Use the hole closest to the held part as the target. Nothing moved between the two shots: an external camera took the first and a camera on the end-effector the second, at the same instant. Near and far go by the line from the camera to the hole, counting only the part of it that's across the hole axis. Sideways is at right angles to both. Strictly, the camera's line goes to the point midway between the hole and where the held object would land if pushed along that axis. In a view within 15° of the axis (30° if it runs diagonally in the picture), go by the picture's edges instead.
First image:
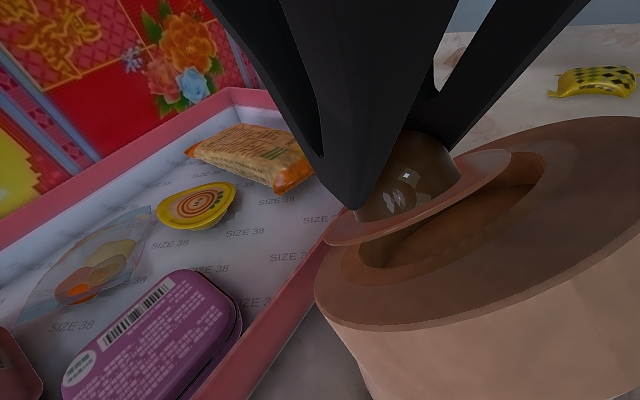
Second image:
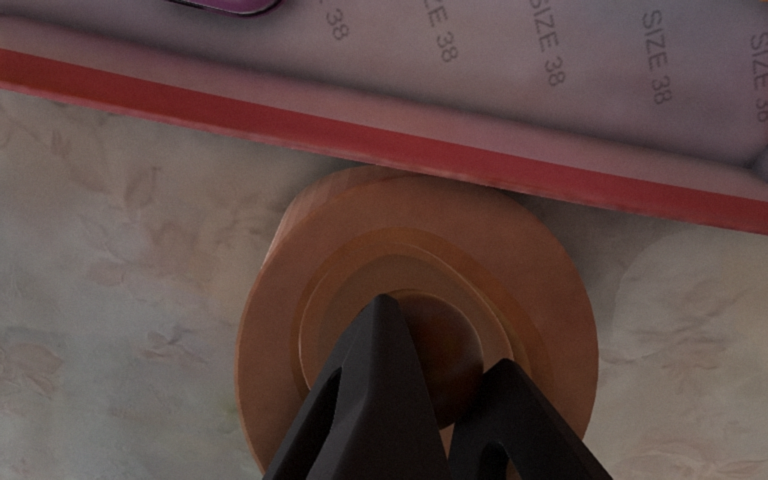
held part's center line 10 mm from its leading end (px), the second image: (434, 365)
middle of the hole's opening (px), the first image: (439, 206)
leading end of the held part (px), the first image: (408, 196)
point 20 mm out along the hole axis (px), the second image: (464, 378)
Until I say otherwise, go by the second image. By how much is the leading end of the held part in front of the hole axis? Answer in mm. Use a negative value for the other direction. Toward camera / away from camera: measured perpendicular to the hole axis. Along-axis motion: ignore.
6
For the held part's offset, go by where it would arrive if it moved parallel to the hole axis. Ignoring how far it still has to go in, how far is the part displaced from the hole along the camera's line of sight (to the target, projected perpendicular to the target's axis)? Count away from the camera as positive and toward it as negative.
-6 mm
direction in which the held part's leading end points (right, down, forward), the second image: [-0.31, -0.01, 0.95]
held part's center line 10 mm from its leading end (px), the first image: (392, 162)
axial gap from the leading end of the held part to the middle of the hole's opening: 8 mm
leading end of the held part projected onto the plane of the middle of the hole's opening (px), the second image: (405, 349)
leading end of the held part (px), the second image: (414, 354)
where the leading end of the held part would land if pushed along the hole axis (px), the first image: (423, 220)
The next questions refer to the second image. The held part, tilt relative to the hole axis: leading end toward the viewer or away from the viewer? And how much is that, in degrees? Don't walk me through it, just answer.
7 deg toward
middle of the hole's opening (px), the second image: (431, 361)
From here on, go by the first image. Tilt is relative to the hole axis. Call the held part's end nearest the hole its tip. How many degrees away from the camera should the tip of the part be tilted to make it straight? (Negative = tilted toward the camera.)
3°
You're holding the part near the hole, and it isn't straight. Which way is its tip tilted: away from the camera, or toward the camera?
toward
